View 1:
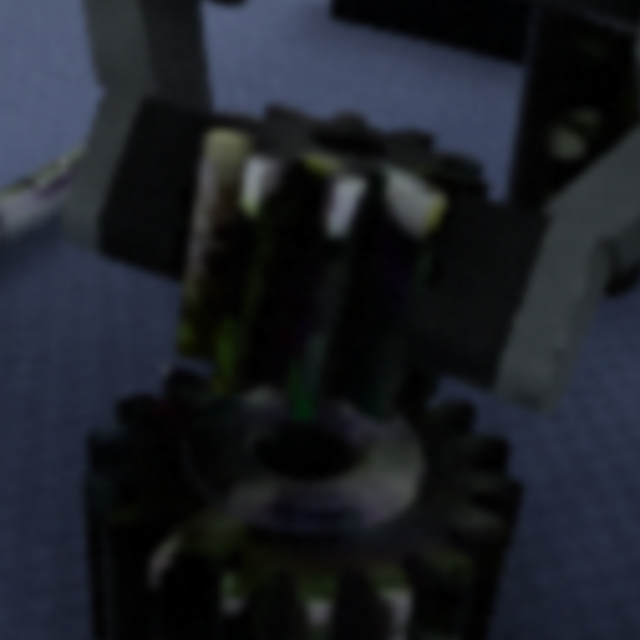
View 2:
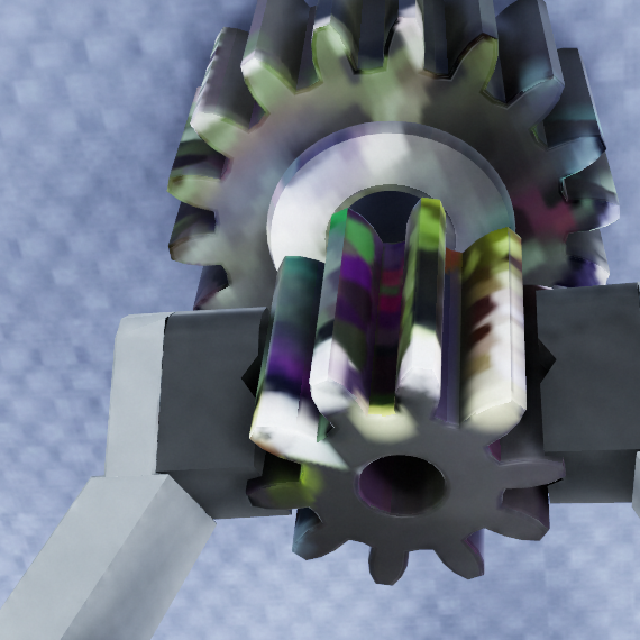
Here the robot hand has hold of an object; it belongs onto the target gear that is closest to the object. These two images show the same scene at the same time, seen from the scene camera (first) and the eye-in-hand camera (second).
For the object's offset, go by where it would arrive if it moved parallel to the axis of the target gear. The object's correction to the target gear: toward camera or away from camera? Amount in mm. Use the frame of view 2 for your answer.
Toward camera, 3.2 mm.
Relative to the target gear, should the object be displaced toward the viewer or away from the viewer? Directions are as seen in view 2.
Toward the viewer
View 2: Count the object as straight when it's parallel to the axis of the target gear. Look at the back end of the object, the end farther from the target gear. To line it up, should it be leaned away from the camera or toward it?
Toward it
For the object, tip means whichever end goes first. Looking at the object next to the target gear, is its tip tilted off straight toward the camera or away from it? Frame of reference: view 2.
Its tip is tilted off toward the camera.
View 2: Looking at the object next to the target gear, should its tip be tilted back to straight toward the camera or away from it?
Its tip should be tilted back away from the camera.
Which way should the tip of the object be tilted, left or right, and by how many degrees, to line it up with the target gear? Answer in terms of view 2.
Left, 2 degrees
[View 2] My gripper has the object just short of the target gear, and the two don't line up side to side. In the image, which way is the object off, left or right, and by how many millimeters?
Right, 2.4 mm
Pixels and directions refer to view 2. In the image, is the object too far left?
No
